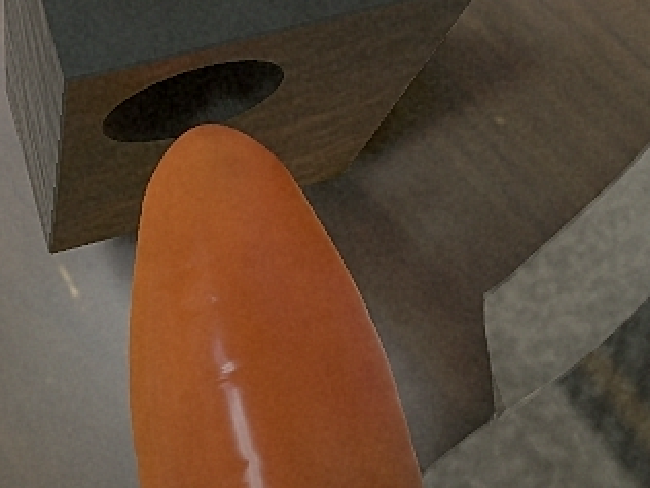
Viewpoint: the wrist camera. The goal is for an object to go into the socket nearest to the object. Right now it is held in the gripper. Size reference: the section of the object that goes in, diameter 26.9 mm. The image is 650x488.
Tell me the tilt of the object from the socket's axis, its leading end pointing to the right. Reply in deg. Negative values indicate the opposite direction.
5.5
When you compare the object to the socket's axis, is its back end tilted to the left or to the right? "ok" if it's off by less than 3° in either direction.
Left
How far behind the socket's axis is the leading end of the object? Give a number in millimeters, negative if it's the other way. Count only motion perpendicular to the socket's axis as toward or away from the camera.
-5
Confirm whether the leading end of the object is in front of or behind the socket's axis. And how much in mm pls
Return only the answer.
In front, 5 mm
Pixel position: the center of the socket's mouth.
(193, 103)
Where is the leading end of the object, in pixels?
(202, 126)
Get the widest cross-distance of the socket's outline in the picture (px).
190 px
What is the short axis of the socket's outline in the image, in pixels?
60 px
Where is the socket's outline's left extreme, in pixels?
(100, 133)
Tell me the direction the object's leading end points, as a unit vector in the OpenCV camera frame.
[-0.20, -0.90, 0.39]
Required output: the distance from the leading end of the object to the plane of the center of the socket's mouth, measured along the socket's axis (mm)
6 mm
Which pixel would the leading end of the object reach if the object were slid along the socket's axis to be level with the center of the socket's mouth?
(191, 93)
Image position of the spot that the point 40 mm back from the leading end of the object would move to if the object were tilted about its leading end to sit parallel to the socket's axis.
(285, 382)
